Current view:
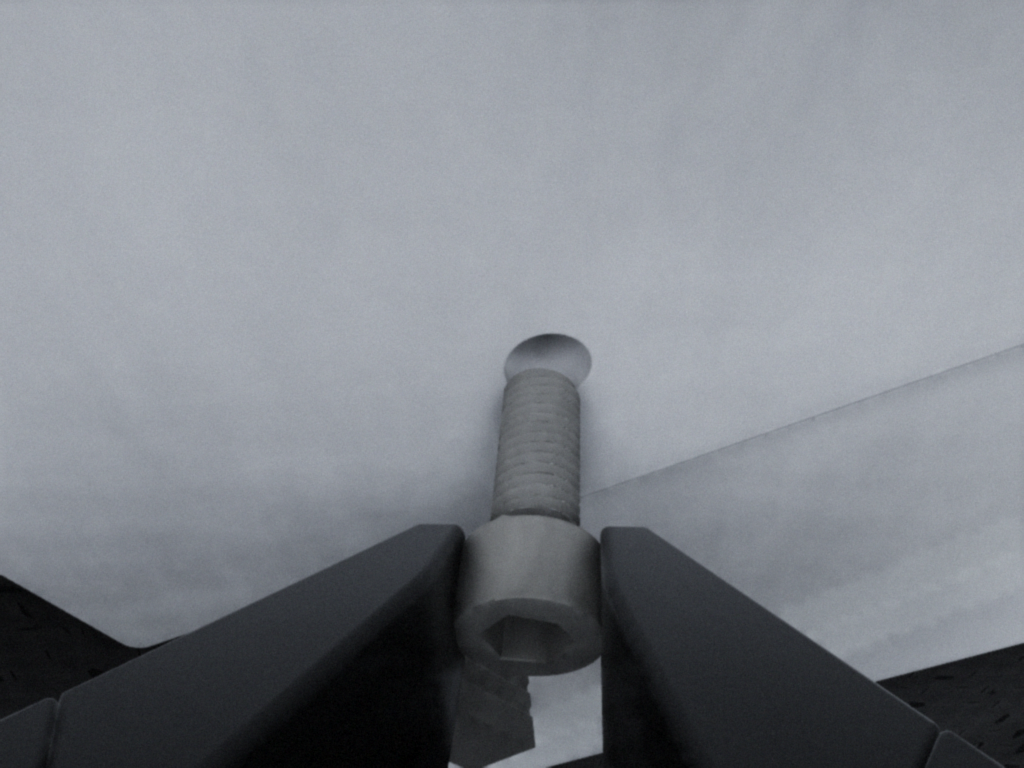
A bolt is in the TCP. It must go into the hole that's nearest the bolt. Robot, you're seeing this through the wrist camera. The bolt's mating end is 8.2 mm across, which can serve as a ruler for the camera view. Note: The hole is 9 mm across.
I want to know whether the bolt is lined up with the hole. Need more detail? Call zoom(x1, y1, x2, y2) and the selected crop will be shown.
zoom(340, 290, 740, 690)
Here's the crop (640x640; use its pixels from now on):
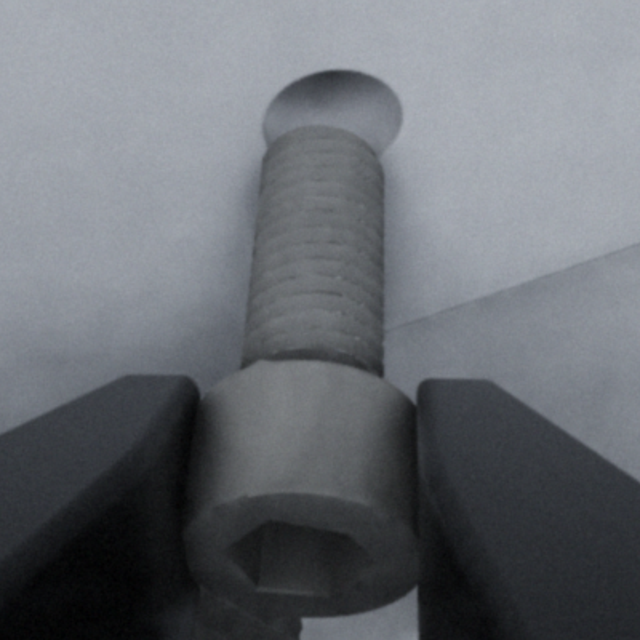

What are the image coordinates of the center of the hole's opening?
[333, 125]

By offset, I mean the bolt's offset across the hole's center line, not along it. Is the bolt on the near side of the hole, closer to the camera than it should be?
No

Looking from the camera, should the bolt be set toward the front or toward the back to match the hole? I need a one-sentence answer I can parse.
It should be set toward the front.

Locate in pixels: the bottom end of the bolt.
[322, 170]

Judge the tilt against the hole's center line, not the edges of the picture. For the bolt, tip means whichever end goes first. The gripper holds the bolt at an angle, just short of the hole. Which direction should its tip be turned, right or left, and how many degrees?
Left, 8.4 degrees

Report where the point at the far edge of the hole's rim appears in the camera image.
[340, 173]

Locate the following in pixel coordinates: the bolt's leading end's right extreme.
[385, 166]

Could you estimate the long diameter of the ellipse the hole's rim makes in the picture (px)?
138

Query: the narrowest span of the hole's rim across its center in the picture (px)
101

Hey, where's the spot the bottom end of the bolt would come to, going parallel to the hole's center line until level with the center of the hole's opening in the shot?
[321, 163]

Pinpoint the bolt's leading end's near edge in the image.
[315, 124]

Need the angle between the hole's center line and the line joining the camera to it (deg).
42.9
